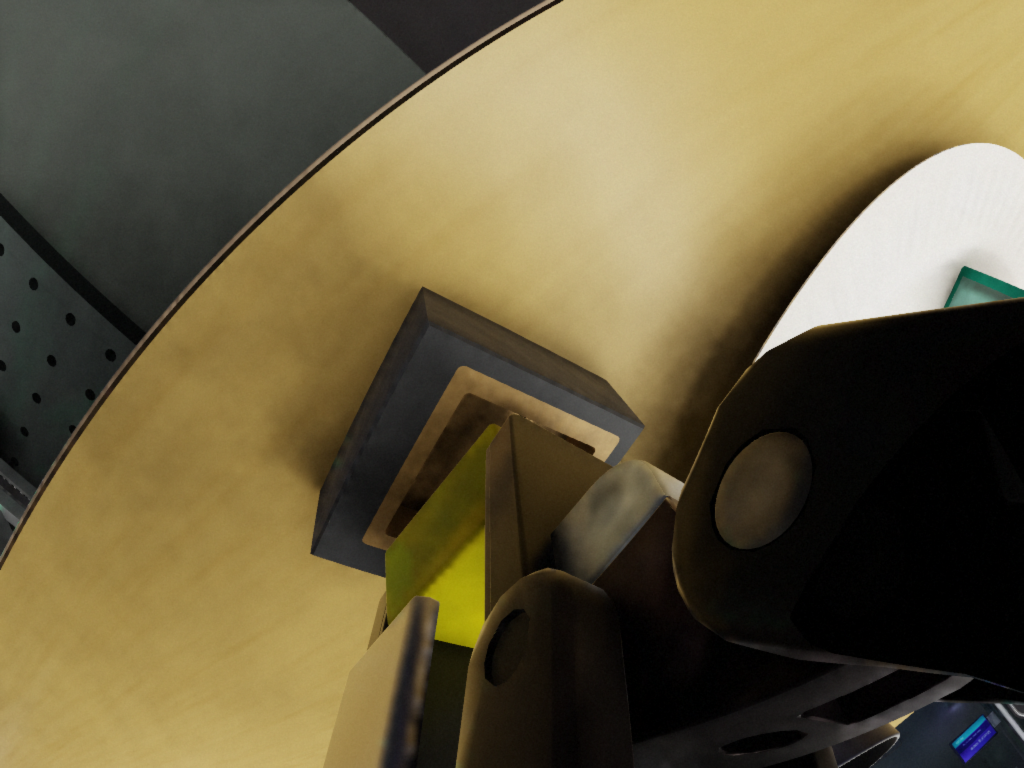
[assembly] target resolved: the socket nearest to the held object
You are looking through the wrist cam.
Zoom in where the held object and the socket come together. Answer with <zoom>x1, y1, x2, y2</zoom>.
<zoom>260, 320, 650, 710</zoom>
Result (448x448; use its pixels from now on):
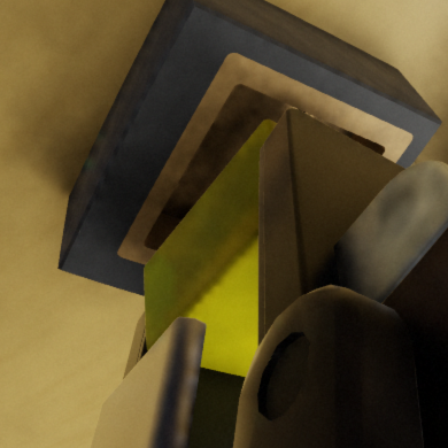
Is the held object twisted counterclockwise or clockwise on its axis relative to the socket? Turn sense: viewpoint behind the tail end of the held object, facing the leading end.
clockwise
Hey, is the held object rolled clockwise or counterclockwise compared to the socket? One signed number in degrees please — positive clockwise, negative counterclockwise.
7.2
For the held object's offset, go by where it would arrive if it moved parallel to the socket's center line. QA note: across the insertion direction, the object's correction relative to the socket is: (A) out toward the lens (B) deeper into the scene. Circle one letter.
A
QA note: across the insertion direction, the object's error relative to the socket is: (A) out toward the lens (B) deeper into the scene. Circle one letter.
B
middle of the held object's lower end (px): [270, 231]
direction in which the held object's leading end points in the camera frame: [-0.20, -0.43, 0.88]
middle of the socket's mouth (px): [262, 199]
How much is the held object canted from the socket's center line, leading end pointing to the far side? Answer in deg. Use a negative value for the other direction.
-0.2
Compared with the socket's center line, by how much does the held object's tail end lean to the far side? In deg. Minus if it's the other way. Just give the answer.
0.2
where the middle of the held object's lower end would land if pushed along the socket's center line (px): [264, 209]
